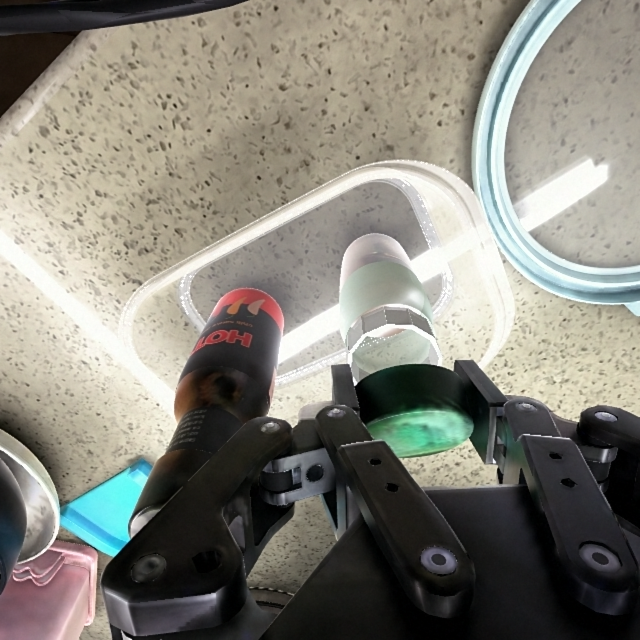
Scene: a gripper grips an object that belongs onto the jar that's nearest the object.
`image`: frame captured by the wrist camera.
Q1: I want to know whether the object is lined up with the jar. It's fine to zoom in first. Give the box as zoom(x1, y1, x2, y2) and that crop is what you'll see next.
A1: zoom(290, 280, 500, 490)
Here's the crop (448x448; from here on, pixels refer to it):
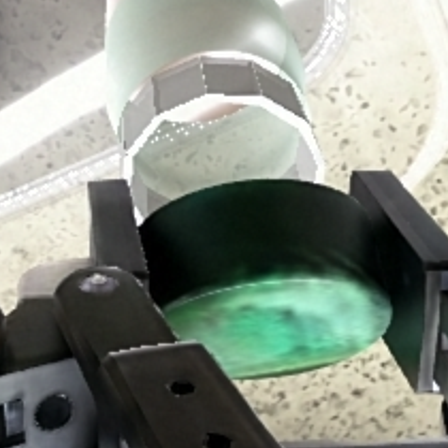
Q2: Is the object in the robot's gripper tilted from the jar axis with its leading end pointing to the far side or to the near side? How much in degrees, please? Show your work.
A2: If it were straight, the object would be seen about 39° from end-on
It's seen about 62° from end-on
Its rear end leans 62 - 39 = 23° to the far side, so its leading end points to the near side
Answer: Near side, 23 degrees
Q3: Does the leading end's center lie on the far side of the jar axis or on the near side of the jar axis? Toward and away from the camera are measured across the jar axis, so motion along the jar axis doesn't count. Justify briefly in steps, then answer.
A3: Leading end at [247, 240], jar at [222, 181]
Gap along the axis ≈ 8.2 mm
Pushed straight on, it lands at [240, 212]
Its miss has a component of 33.2 px to the far side
Scale that way ≈ 4.53 px/mm
Offset = 33.2 / 4.53 = 7.3 mm
Answer: Far side
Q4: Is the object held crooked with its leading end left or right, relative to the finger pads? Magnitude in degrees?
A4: 0 degrees
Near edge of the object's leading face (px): [231, 178]
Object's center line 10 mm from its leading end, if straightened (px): [256, 279]
